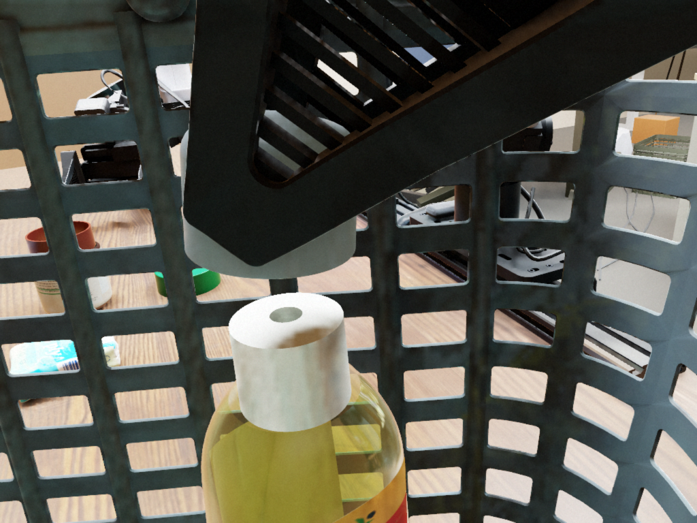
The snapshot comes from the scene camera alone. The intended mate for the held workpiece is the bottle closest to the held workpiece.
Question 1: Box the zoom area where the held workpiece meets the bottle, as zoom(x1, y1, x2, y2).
zoom(50, 93, 480, 523)
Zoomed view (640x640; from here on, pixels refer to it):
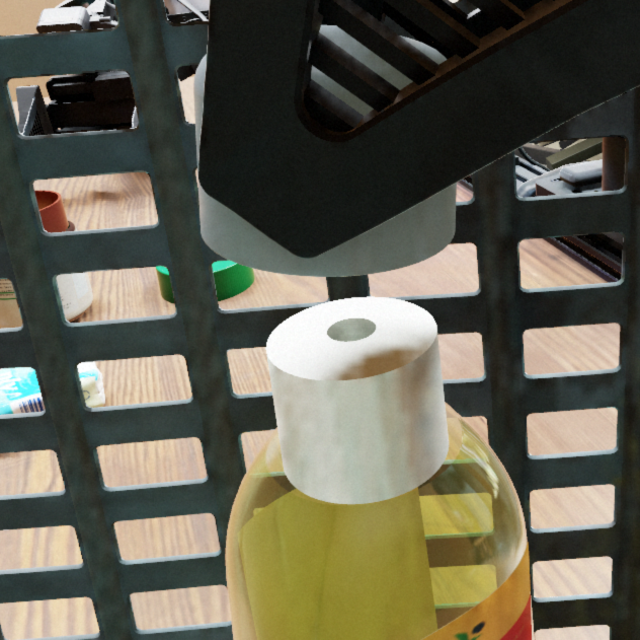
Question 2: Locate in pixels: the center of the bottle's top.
[351, 329]
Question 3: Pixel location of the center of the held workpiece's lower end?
[330, 225]
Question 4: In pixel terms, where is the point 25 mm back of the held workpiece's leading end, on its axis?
[328, 38]
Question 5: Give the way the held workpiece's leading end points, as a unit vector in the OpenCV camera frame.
[-0.05, 0.92, 0.38]
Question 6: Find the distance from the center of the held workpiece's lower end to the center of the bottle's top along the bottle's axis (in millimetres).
23 mm
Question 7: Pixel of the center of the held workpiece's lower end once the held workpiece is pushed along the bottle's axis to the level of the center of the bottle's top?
[349, 370]
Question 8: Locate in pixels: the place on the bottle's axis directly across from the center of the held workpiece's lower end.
[334, 196]
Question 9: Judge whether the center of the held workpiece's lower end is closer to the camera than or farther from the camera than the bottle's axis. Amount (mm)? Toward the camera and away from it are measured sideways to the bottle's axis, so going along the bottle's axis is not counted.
closer, 13 mm
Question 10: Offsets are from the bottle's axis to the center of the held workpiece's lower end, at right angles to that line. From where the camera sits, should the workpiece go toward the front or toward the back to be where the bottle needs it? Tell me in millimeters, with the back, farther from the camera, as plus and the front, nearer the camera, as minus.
+13 mm
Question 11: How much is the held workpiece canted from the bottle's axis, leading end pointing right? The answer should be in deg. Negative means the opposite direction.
-6
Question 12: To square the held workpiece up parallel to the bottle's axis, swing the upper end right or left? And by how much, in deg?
left, 6°
